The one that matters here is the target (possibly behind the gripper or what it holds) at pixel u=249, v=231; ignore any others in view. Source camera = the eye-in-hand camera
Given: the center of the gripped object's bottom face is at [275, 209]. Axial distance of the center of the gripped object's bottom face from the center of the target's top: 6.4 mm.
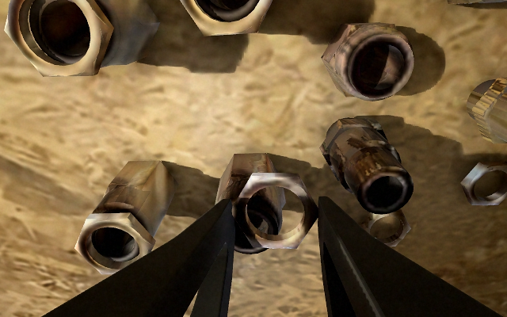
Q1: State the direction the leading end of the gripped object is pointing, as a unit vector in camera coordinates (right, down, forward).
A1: [0.08, -0.26, 0.96]

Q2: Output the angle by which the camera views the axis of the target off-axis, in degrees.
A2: 37°

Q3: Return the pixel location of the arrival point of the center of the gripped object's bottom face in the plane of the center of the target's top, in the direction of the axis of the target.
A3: [274, 199]

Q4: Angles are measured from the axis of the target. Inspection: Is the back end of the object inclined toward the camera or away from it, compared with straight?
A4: The back end is inclined 9° toward the camera.

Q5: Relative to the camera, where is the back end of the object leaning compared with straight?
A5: Toward the camera

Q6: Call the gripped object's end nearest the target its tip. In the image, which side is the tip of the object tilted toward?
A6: Right

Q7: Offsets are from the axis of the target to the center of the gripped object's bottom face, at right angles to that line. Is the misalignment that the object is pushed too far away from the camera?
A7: No

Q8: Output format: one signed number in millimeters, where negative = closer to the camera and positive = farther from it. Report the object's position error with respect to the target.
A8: -13.5
